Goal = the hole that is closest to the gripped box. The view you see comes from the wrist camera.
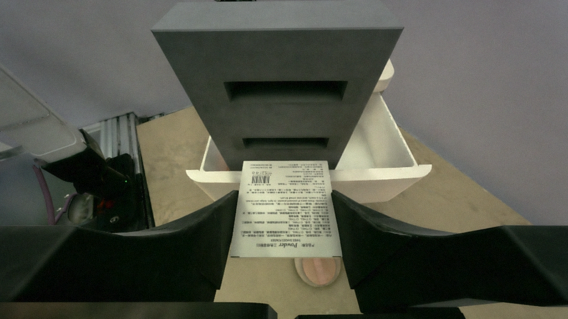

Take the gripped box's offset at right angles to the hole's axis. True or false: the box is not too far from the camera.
False
